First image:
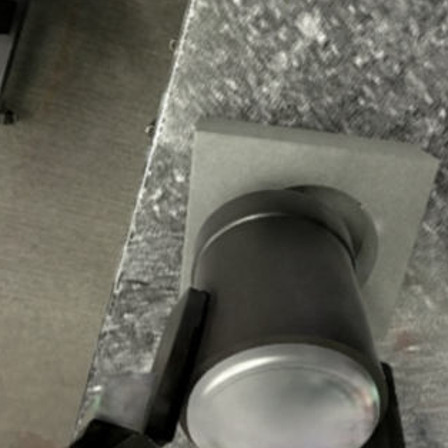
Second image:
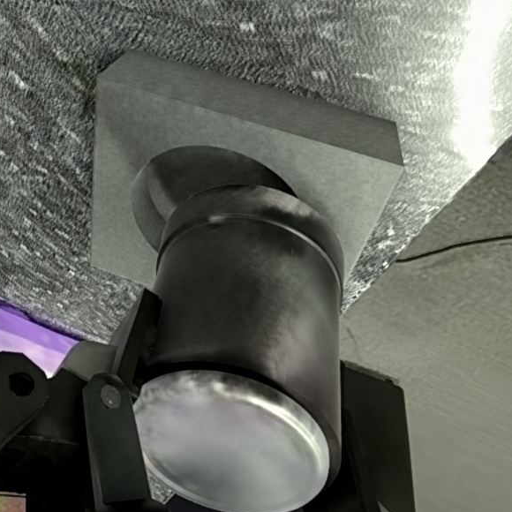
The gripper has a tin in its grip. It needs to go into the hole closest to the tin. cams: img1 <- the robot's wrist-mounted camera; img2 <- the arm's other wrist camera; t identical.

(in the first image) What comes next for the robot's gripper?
Swing the tin's back end 5° to the right and 4° nearer to the camera, pivoting on its leading end. Move the tin 15.1 mm to the right and 11.2 mm further from the camera. Then slide it straight in.
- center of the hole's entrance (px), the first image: [304, 256]
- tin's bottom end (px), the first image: [272, 258]
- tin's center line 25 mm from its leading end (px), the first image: [276, 299]
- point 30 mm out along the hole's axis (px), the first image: [318, 296]
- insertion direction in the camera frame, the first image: [-0.12, -0.31, 0.94]
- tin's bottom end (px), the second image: [249, 259]
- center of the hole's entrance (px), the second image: [215, 221]
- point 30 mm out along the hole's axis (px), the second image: [195, 276]
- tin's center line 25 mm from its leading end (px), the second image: [242, 308]
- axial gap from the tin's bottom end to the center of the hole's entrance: 10.0 mm
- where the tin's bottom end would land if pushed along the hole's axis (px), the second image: [254, 241]
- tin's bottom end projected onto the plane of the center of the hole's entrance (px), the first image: [270, 246]
